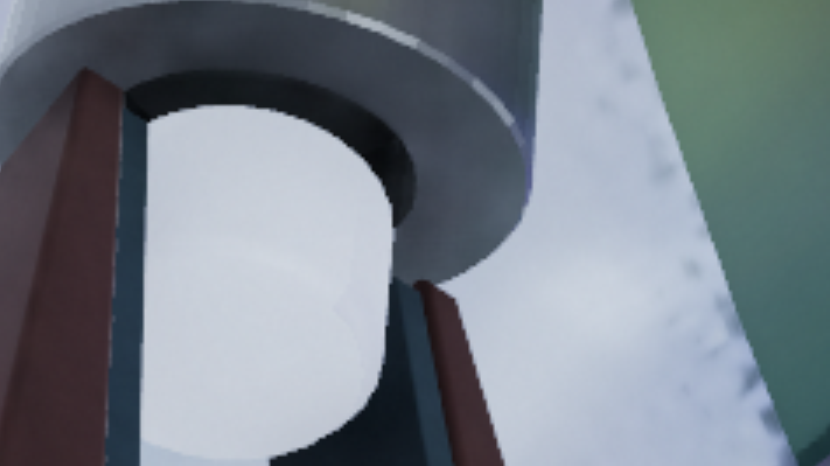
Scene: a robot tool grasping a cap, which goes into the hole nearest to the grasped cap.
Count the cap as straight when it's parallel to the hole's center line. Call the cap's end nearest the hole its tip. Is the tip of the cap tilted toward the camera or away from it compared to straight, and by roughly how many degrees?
Away from the camera, 15°
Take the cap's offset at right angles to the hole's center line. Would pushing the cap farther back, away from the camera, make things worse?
Yes
